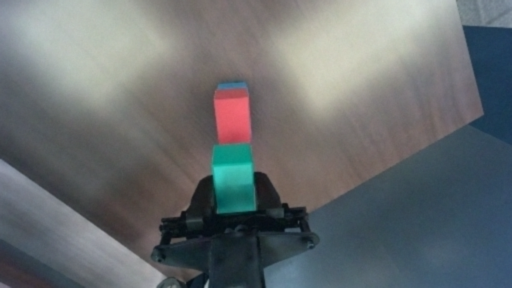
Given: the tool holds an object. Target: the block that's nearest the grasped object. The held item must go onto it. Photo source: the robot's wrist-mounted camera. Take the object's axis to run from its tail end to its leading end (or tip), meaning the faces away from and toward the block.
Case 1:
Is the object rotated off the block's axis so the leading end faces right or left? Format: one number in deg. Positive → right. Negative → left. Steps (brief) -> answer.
Leading end at (234, 172)
20 mm back along its center line: (234, 188)
If it were straight, that would be at (234, 186)
The difference has a component of 0.0 px left
At about 1.27 px/mm, that's 0.0 / 1.27 = 0.0 mm
Its tail end leans asin(0.0 / 20) = 0° that way
Final answer: 0
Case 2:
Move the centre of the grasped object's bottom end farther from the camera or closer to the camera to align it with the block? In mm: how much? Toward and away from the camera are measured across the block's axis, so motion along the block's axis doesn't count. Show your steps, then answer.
Leading end at (234, 172), block at (233, 131)
Gap along the axis ≈ 17.8 mm
Pushed straight on, it lands at (234, 161)
Its miss has a component of 30.4 px farther from the camera
Scale that way ≈ 0.99 px/mm
Offset = 30.4 / 0.99 = 30.7 mm
Final answer: 30.7 mm closer
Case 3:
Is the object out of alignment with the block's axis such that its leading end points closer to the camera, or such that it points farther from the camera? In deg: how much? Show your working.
If it were straight, the object would be seen about 33° from end-on
It's seen about 39° from end-on
Its tail end leans 39 - 33 = 6° farther from the camera, so its leading end points closer to the camera
Final answer: 6 degrees closer
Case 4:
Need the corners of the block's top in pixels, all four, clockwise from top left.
(213, 99), (249, 96), (252, 159), (220, 162)
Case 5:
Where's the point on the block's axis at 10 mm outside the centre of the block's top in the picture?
(234, 136)
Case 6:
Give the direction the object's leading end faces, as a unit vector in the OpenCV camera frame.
[-0.09, -0.53, 0.84]
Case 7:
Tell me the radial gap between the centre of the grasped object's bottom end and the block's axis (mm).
30.7
